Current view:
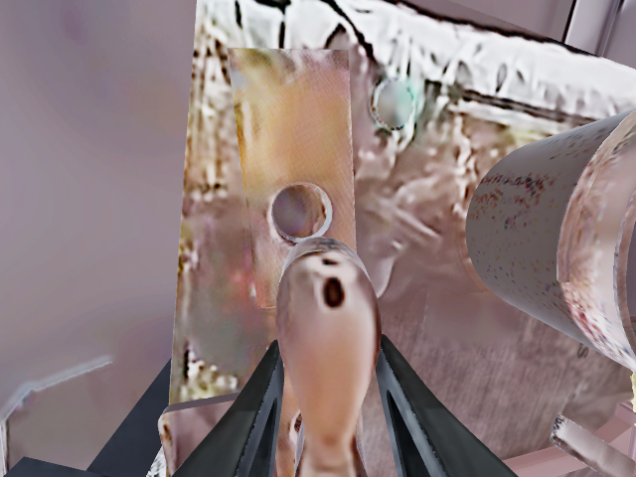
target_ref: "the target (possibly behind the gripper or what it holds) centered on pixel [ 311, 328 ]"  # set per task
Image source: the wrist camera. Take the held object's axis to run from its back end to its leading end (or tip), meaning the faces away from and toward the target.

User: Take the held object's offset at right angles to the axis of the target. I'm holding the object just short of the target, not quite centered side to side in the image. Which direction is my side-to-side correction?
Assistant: Leftward.

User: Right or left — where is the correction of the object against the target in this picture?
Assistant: Left

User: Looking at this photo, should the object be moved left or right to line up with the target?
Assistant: It should be moved left.

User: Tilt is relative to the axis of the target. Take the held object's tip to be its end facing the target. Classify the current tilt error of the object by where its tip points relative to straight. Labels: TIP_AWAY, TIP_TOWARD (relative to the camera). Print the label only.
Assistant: TIP_AWAY

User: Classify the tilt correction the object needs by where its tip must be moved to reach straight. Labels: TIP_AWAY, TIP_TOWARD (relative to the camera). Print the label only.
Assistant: TIP_TOWARD

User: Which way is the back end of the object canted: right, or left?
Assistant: It's canted left.

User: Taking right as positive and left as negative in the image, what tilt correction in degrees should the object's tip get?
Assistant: -9°

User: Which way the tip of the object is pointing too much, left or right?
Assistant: It points too much to the right.
